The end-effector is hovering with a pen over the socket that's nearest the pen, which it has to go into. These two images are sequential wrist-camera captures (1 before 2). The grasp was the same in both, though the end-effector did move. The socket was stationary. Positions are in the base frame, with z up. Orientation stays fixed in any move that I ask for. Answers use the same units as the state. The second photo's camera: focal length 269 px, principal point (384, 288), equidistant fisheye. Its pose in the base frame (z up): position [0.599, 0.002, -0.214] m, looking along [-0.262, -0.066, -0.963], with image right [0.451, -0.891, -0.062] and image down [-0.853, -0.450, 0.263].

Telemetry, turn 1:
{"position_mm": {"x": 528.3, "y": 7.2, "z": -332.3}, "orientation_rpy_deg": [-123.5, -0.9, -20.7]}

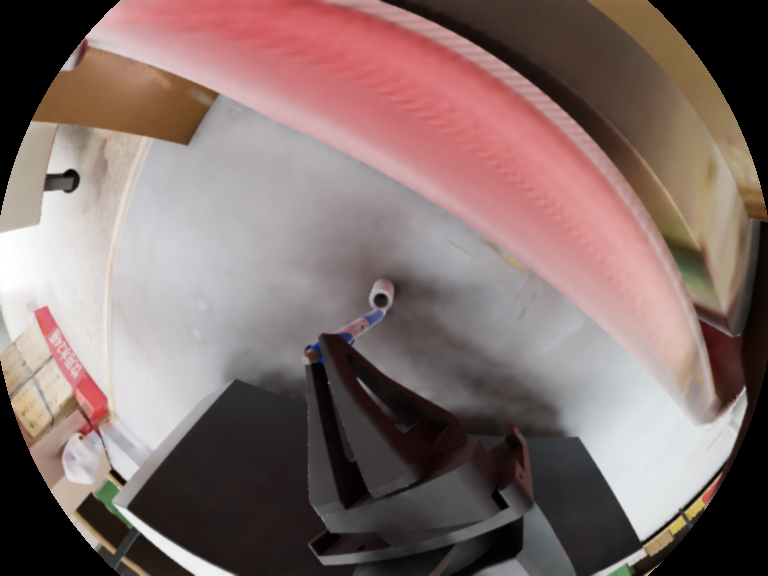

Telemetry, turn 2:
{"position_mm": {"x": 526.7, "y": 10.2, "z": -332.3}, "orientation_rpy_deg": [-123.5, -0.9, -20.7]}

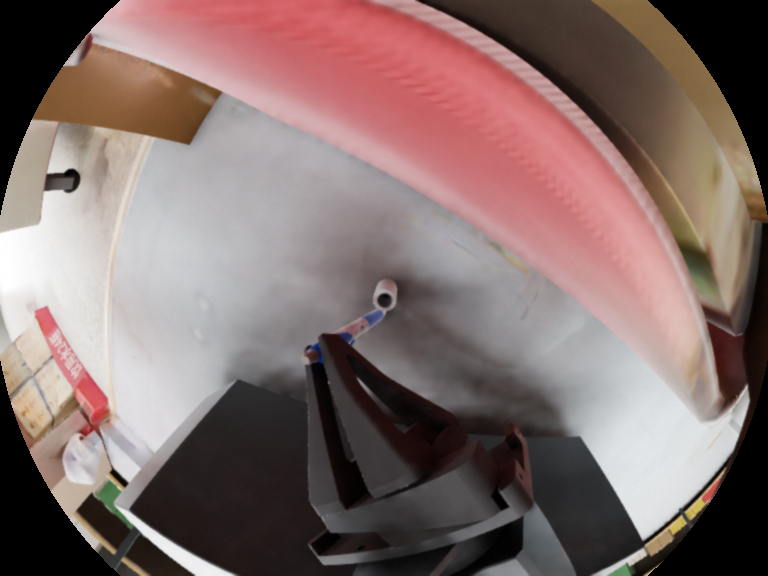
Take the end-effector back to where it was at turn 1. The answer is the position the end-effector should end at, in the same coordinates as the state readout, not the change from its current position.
{"x": 528.3, "y": 7.2, "z": -332.3}
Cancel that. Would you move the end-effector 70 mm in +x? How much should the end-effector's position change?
{"x": 70.0, "y": 0.0, "z": 0.0}
